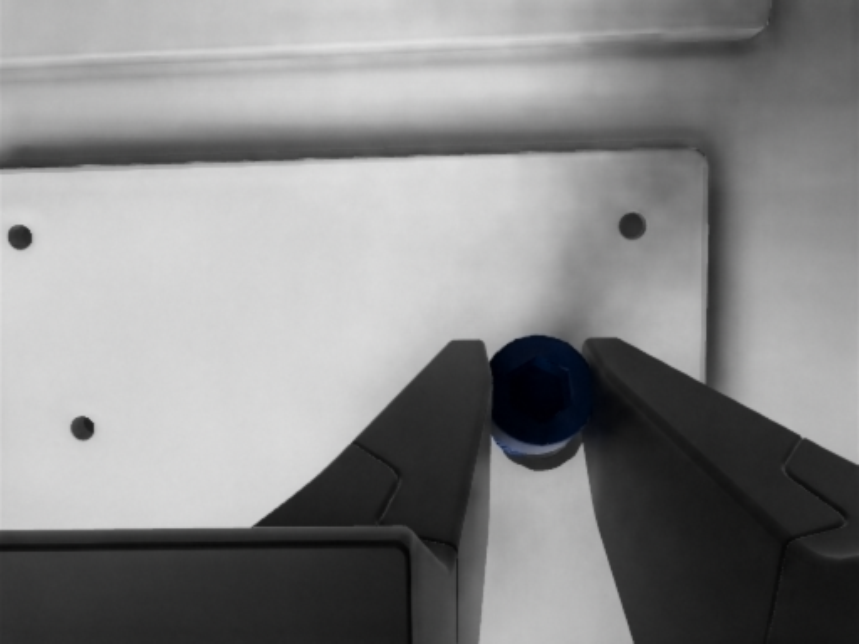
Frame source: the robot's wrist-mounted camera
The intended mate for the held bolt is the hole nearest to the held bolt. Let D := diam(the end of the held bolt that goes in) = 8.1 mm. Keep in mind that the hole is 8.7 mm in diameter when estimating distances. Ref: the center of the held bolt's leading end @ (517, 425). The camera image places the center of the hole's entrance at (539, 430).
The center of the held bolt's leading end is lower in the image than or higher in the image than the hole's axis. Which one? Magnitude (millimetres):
1.4 mm higher
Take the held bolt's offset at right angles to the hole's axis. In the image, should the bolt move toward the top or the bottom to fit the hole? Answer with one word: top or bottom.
bottom
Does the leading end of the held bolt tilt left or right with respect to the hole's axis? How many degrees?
5.5° left
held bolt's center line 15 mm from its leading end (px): (528, 408)
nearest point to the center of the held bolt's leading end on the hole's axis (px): (539, 436)
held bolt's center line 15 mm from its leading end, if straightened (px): (515, 454)
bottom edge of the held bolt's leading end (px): (518, 455)
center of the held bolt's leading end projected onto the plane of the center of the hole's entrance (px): (518, 420)
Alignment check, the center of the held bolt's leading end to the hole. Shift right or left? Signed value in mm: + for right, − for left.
+3.1
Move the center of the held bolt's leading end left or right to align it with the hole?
right
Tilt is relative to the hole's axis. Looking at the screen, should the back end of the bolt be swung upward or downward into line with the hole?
downward
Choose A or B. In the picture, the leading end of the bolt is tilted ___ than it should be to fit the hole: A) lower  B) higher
A
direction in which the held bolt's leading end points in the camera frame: [0.01, 0.26, 0.97]
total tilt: 23.0°
